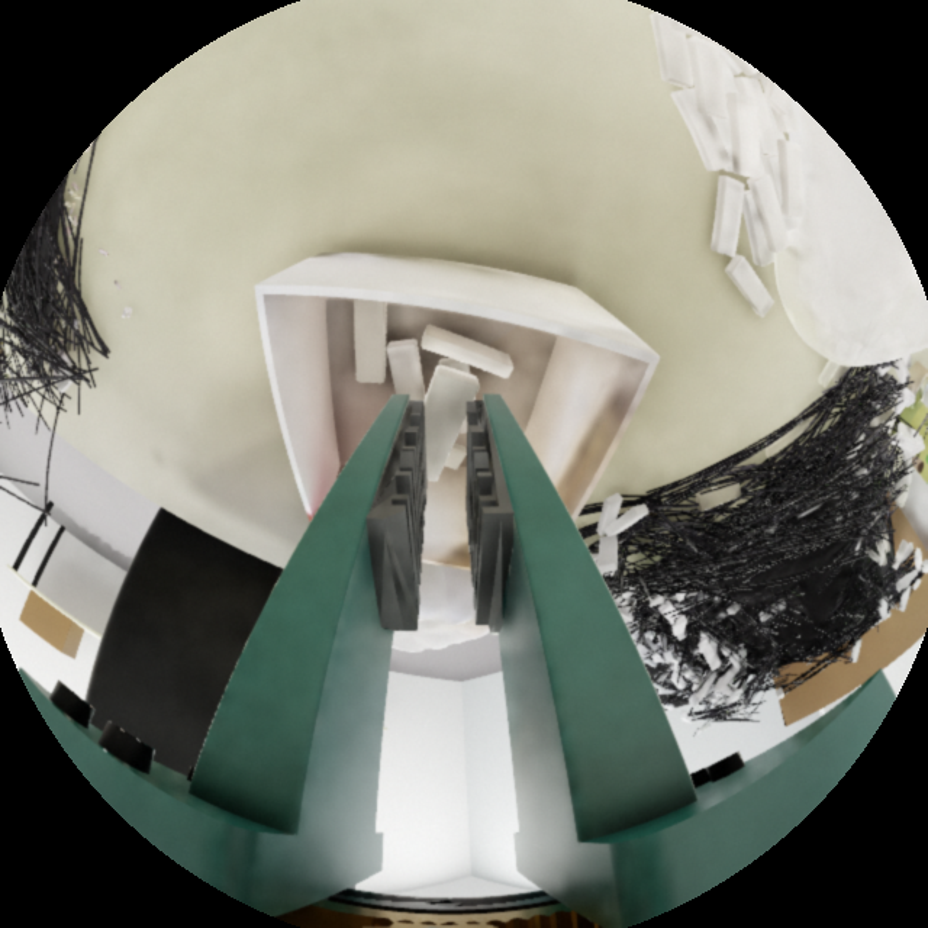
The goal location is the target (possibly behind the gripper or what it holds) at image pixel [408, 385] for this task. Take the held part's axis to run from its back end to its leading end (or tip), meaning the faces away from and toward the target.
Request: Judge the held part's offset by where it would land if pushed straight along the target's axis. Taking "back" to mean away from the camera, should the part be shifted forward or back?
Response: back

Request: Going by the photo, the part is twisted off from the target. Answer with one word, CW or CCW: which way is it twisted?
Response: CW

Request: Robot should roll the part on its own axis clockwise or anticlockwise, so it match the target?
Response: anticlockwise

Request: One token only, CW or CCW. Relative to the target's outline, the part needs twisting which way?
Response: CCW

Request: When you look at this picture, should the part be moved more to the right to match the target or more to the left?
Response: left

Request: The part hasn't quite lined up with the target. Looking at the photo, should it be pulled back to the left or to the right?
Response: It should be pulled back to the left.

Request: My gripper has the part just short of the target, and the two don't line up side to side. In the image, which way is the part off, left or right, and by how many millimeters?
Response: Right, 10 mm
